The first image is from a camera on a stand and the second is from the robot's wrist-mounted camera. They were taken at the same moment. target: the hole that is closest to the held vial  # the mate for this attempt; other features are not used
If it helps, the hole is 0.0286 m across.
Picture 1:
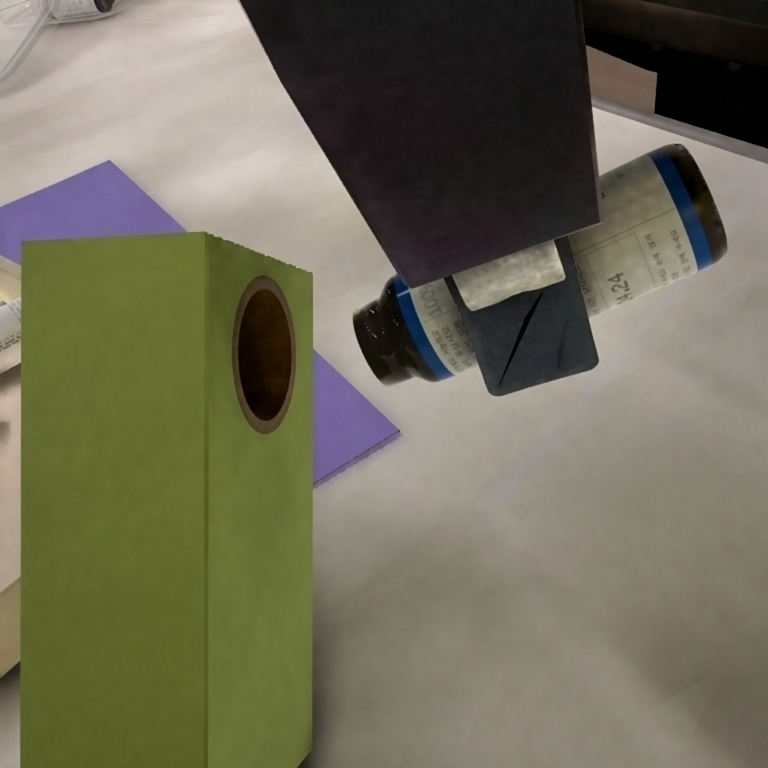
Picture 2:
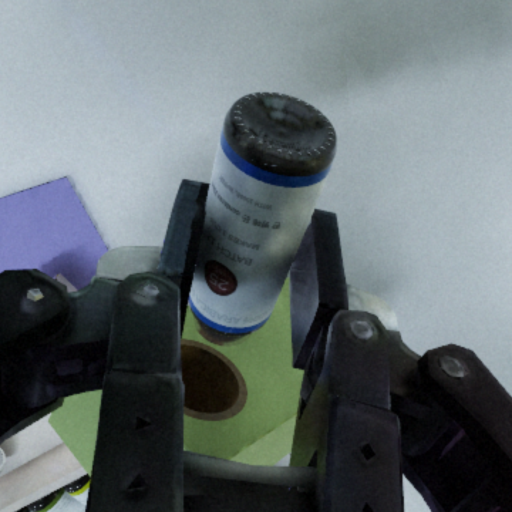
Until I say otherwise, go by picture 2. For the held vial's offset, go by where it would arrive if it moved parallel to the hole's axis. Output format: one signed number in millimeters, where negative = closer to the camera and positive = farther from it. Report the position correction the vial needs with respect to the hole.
1

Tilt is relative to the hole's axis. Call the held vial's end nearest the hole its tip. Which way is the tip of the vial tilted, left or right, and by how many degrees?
Right, 7 degrees

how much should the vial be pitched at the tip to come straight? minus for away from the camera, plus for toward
+22°

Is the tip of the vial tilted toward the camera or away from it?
away

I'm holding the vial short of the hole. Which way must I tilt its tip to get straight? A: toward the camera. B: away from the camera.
A

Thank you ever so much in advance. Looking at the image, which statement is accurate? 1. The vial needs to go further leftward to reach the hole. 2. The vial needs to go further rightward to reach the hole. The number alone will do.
2

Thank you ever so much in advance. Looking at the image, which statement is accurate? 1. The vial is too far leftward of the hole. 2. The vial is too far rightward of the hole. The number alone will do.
1

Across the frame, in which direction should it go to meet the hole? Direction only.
right
